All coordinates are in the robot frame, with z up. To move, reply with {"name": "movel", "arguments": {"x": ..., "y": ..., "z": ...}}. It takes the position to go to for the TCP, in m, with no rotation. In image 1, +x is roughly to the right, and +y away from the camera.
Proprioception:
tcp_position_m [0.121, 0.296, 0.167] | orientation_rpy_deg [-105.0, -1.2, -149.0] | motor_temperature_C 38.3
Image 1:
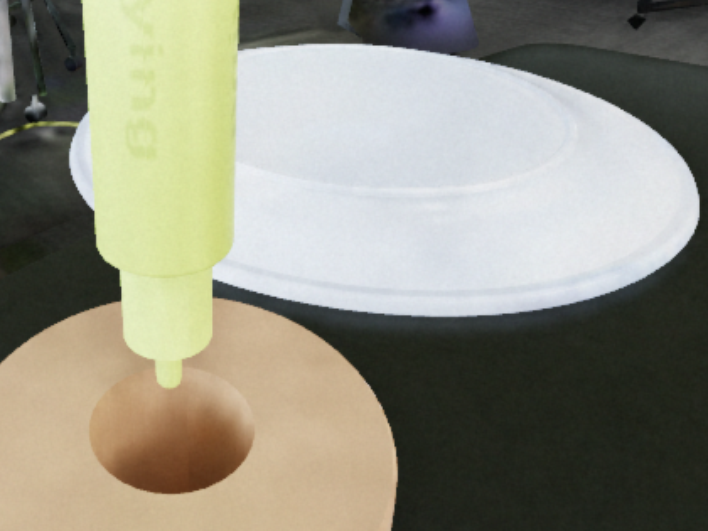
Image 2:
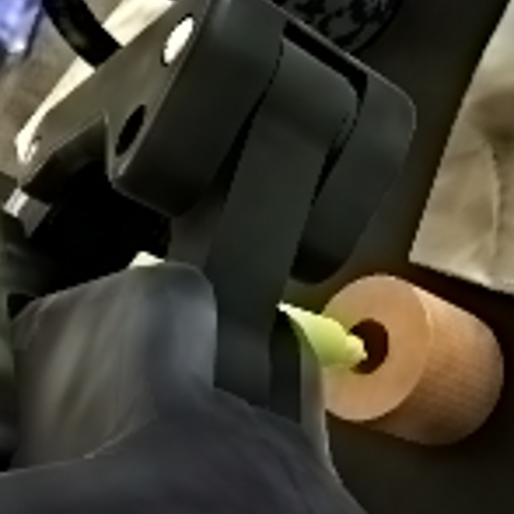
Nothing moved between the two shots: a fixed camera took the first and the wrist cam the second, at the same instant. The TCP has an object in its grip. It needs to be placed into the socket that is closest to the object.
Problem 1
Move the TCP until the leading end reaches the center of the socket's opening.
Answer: {"name": "movel", "arguments": {"x": 0.121, "y": 0.292, "z": 0.165}}

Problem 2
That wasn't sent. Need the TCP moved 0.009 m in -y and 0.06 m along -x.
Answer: {"name": "movel", "arguments": {"x": 0.061, "y": 0.287, "z": 0.167}}
